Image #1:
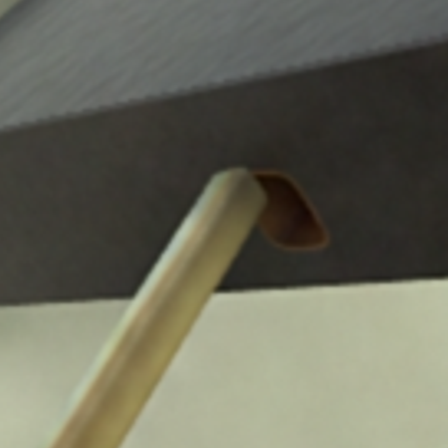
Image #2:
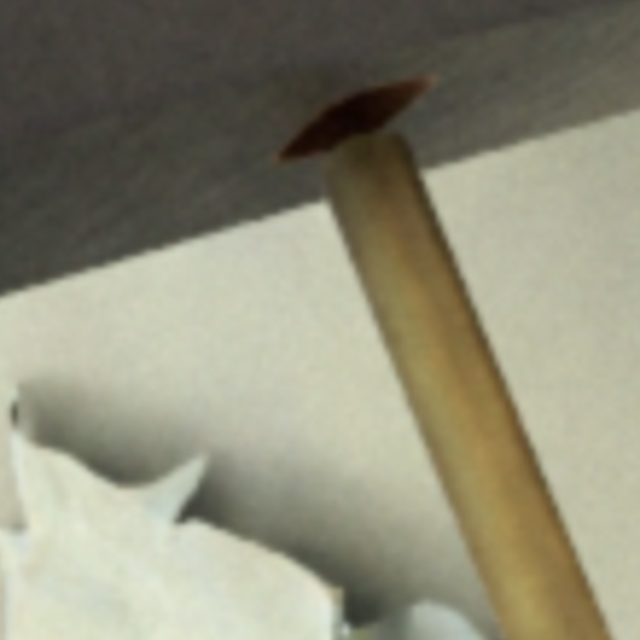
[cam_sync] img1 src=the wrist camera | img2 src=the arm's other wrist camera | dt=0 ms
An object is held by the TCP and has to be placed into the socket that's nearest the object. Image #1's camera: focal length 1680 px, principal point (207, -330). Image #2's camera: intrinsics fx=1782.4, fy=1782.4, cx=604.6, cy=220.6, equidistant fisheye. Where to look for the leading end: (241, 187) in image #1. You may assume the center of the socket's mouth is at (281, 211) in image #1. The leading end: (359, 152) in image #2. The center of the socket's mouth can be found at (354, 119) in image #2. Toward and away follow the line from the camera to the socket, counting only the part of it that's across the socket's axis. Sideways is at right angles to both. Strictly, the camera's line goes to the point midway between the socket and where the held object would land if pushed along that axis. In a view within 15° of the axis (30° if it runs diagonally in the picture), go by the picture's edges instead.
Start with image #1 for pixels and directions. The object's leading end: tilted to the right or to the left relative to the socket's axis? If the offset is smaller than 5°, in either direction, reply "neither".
left

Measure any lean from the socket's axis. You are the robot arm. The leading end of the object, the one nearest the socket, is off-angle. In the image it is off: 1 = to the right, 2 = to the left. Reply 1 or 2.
2

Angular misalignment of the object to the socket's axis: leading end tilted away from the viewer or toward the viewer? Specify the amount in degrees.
7.0° away

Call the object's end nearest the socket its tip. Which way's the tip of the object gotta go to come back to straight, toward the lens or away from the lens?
Toward

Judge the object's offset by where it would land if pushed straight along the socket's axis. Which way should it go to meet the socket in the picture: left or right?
Right

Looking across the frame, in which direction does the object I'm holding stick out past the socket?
To the left.
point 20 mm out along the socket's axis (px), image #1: (137, 380)
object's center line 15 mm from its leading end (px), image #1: (161, 316)
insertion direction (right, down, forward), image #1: [0.59, -0.44, 0.68]
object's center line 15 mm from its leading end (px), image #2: (461, 406)
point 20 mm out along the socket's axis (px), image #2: (532, 468)
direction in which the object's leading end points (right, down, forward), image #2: [-0.39, -0.87, 0.31]
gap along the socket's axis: 0.7 mm
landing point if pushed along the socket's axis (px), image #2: (354, 140)
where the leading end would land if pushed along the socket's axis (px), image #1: (246, 182)
